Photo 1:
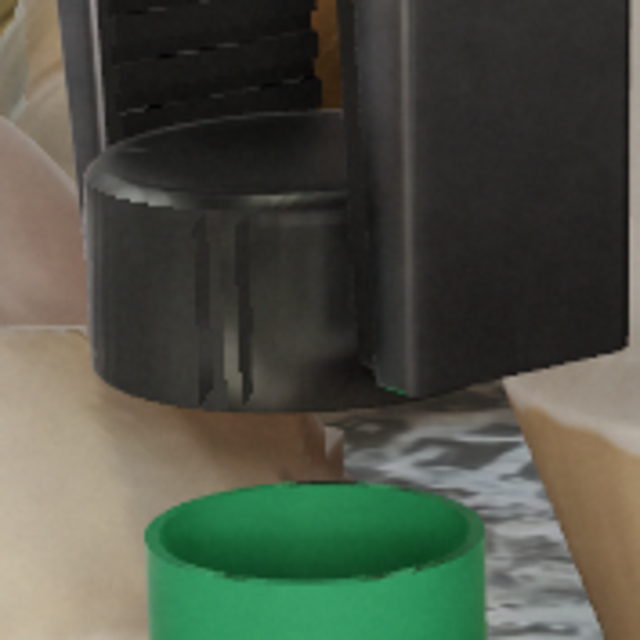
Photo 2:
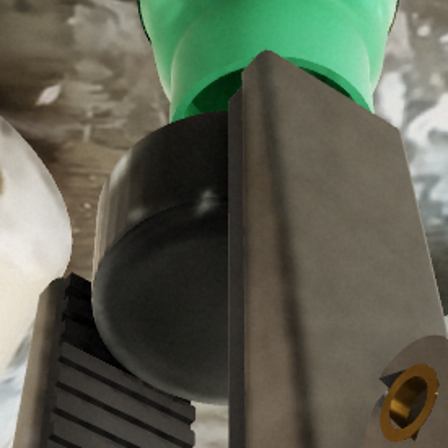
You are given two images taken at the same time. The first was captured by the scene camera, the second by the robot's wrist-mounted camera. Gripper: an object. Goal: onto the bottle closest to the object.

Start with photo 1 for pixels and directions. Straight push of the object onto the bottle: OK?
No. Shift the object 0.5 cm toward the viewer. Then push it straight on.
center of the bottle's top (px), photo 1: (313, 530)
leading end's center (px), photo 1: (304, 354)
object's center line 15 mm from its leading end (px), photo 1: (296, 179)
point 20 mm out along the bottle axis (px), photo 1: (305, 297)
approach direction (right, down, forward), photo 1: [0.07, 0.97, 0.25]
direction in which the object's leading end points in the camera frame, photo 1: [0.08, 0.96, 0.25]
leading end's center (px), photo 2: (235, 220)
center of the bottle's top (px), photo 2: (271, 143)
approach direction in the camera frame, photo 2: [0.04, -0.66, 0.75]
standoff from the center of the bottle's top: 1.4 cm
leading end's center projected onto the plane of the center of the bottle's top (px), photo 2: (235, 156)
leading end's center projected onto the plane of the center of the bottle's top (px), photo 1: (309, 511)
